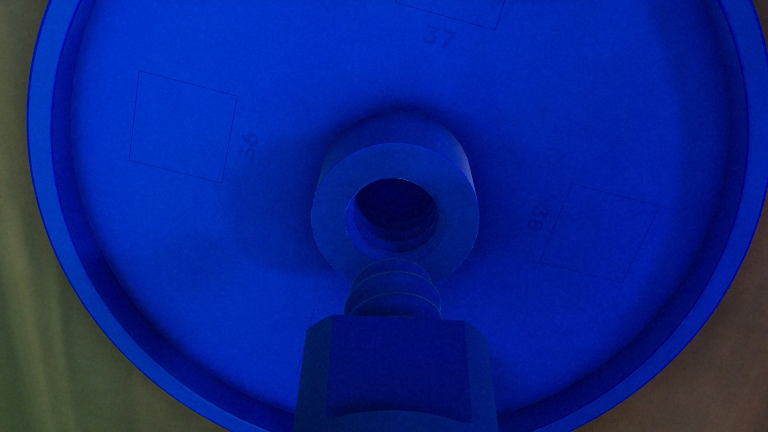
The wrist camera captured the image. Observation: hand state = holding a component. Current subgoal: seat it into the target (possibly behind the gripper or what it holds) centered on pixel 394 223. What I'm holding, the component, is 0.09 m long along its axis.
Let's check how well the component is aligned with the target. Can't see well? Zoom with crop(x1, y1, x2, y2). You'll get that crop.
crop(180, 0, 610, 430)
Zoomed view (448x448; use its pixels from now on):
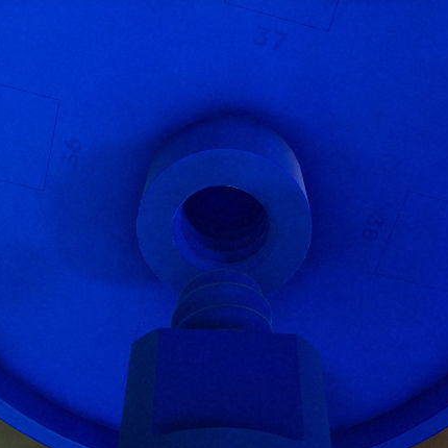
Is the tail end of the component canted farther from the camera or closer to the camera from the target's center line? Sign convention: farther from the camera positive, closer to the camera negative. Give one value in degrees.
14
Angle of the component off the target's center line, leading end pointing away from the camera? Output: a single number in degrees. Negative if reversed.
-14
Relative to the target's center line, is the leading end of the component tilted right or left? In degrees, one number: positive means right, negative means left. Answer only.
-1
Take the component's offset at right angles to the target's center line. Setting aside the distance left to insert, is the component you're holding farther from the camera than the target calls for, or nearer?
Farther
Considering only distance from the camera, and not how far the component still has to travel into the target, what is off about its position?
It is too far from the camera
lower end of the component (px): (222,293)
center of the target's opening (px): (223,232)
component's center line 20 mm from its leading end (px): (222,364)
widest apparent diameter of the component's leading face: 79 px
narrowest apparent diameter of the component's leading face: 55 px
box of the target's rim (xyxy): [171, 184, 275, 277]
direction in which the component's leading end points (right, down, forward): [0.01, -0.65, 0.76]
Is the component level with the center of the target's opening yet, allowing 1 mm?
no
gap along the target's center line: 21 mm
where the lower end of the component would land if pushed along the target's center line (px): (223,248)
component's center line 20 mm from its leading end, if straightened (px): (221,345)
